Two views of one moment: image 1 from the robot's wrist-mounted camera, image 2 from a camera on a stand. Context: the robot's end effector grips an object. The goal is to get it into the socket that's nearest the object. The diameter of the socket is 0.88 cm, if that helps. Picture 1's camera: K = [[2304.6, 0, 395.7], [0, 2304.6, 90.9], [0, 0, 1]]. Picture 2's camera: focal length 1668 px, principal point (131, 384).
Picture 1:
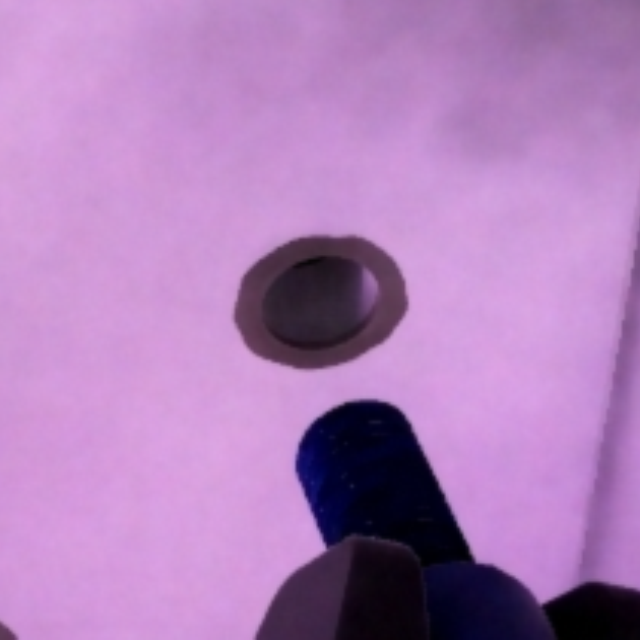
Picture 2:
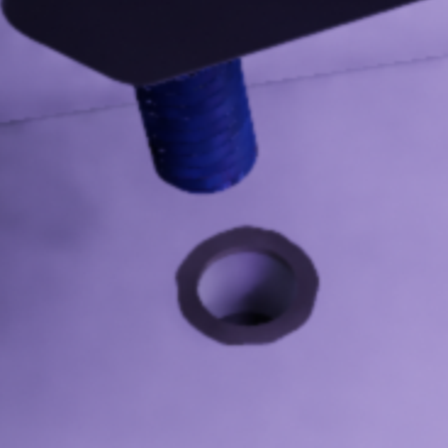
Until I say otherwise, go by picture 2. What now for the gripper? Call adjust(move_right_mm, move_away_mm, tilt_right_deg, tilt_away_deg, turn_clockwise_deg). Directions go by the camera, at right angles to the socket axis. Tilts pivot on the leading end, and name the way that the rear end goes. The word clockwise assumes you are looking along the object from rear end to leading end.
adjust(3.3, 2.2, 8, -1, 0)
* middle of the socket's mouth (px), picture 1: (320, 303)
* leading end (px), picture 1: (352, 446)
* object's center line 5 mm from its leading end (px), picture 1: (370, 491)
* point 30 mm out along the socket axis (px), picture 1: (405, 603)
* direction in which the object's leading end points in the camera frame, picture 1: [-0.25, -0.44, 0.86]
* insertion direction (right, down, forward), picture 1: [-0.20, -0.56, 0.81]
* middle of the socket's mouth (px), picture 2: (247, 285)
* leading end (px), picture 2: (206, 158)
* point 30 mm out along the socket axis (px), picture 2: (248, 36)
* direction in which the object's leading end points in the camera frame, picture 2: [0.19, 0.56, 0.81]
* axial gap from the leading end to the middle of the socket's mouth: 1.92 cm
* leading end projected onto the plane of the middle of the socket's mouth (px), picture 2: (210, 305)
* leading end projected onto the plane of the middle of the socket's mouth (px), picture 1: (302, 266)
